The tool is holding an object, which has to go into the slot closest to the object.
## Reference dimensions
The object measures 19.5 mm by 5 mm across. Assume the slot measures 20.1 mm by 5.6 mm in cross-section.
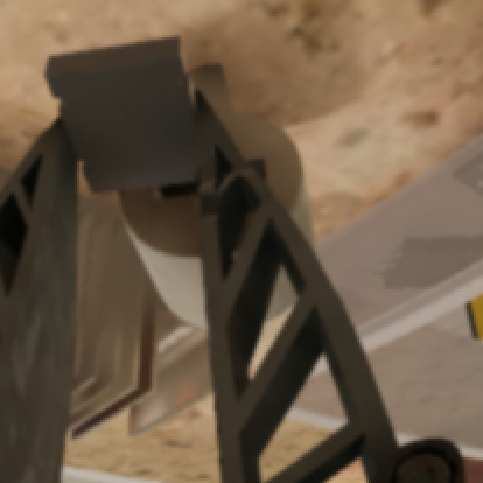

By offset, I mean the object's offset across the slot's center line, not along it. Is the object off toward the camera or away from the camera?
toward the camera
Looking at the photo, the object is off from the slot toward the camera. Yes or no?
Yes
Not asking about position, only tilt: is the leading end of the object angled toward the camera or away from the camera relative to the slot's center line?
Toward
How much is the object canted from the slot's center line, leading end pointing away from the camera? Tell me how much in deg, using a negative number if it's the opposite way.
-5
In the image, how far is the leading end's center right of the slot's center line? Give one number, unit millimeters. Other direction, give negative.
-9.1
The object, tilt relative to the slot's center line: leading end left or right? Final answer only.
Left
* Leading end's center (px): (154, 189)
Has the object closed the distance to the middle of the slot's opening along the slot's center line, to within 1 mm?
No
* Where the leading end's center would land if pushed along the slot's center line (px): (166, 218)
